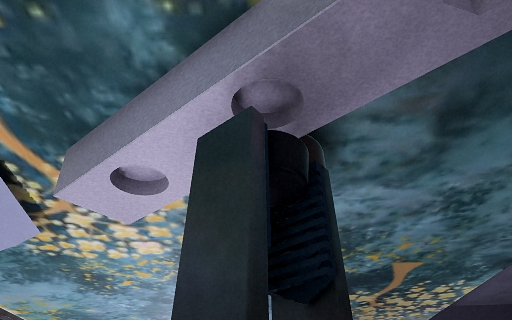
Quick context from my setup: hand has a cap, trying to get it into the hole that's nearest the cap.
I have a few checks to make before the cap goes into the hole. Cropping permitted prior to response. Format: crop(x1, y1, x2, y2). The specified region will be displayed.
crop(150, 30, 310, 190)
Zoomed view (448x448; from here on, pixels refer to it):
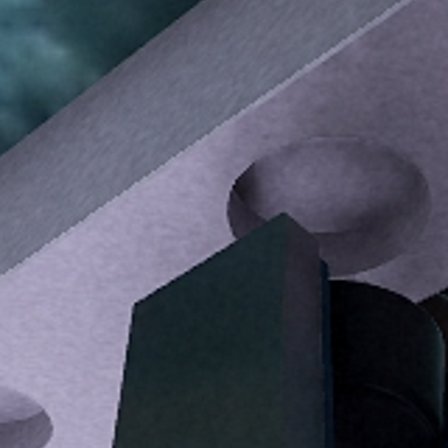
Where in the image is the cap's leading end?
(335, 346)
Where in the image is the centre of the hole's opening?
(329, 212)
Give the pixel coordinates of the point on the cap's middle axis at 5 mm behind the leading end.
(334, 380)
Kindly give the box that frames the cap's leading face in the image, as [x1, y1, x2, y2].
[229, 277, 443, 405]
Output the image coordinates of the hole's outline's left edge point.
(227, 218)
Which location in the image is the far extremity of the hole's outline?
(333, 277)
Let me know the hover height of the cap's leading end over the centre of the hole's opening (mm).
20.1 mm
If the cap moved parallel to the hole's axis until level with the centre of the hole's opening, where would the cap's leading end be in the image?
(328, 222)
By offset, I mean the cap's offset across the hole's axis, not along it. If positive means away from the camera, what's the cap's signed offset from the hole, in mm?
+2.0 mm
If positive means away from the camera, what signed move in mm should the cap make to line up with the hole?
-2.0 mm
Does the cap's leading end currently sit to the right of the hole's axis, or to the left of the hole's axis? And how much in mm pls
left, 0.2 mm
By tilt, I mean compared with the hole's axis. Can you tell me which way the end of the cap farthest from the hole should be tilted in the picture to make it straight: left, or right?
Right
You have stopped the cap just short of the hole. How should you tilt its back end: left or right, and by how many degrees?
Right, 5°
